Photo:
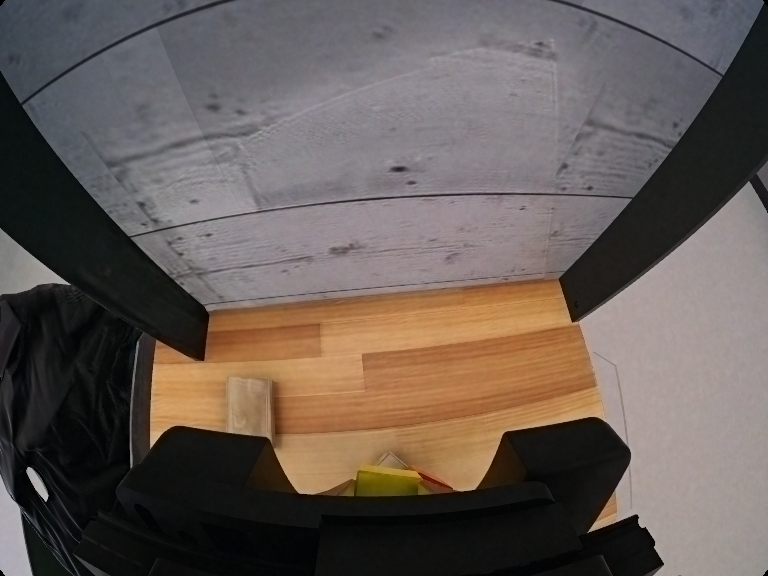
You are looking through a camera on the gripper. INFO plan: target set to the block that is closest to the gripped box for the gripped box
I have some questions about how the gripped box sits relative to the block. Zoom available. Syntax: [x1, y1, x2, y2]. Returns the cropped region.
[260, 326, 510, 576]
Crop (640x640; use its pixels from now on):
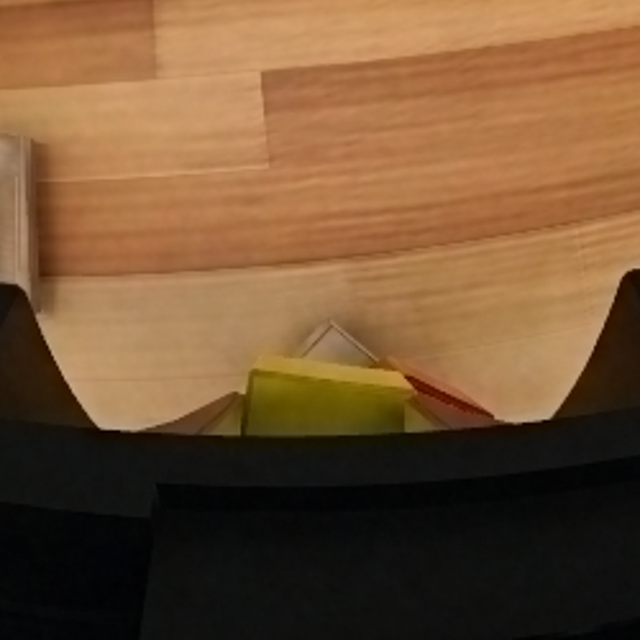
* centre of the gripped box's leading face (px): (320, 431)
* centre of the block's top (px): (407, 470)
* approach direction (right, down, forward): [-0.01, 0.42, 0.91]
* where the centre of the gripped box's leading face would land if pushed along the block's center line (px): (320, 428)
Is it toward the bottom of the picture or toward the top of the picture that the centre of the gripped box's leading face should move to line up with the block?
down
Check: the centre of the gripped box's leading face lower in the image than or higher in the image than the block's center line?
higher
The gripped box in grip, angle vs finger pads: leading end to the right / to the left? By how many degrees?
Can't tell exactly from this view: probably between 27° left and 6° right. I'd look again from closer, or from another side.
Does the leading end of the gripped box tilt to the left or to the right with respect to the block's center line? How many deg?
1° right
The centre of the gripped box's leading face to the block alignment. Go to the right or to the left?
right
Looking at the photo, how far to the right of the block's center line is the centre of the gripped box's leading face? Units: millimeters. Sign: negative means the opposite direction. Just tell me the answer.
-17.8
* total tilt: 1°
